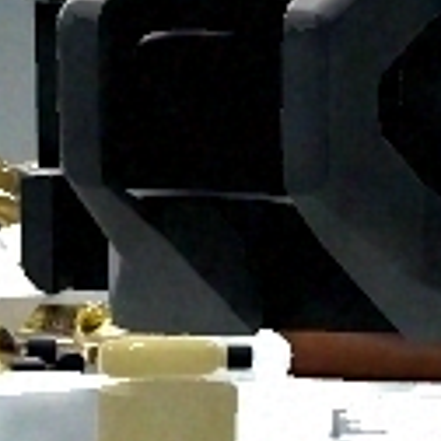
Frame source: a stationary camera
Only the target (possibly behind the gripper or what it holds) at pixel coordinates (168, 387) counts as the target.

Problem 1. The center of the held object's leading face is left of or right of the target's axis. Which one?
Right
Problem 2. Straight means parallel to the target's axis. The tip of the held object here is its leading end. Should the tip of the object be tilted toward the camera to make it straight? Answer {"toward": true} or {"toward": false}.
{"toward": false}
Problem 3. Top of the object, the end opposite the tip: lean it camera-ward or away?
Camera-ward
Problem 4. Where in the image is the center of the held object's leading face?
(217, 201)
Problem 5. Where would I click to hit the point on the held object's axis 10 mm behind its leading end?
(221, 90)
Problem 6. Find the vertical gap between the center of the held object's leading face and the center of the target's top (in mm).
16.4 mm
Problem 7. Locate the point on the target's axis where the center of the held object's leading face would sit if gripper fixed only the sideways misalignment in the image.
(174, 199)
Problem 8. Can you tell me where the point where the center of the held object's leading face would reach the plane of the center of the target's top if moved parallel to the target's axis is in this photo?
(211, 384)
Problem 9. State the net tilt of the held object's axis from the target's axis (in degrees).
2.4 degrees
